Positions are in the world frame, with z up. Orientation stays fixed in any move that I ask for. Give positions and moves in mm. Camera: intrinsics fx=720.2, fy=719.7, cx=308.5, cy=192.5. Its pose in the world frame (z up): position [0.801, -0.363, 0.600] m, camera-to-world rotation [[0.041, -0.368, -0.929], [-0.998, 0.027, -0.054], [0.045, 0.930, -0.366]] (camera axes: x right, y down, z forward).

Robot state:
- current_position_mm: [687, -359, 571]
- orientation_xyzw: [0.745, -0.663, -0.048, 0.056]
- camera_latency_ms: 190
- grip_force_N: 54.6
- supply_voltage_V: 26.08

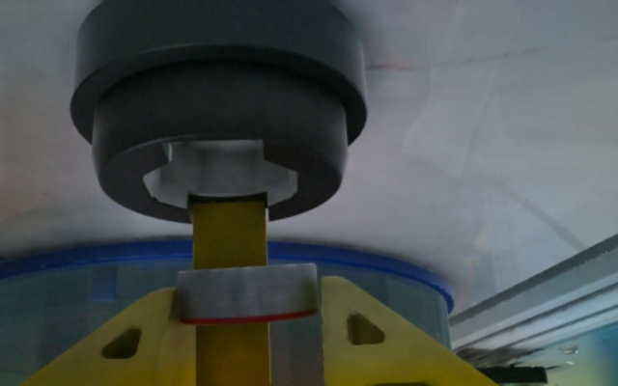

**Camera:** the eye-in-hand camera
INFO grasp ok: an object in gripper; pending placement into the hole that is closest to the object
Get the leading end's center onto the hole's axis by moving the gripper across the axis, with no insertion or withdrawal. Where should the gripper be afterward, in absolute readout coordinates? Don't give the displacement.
[684, -355, 571]
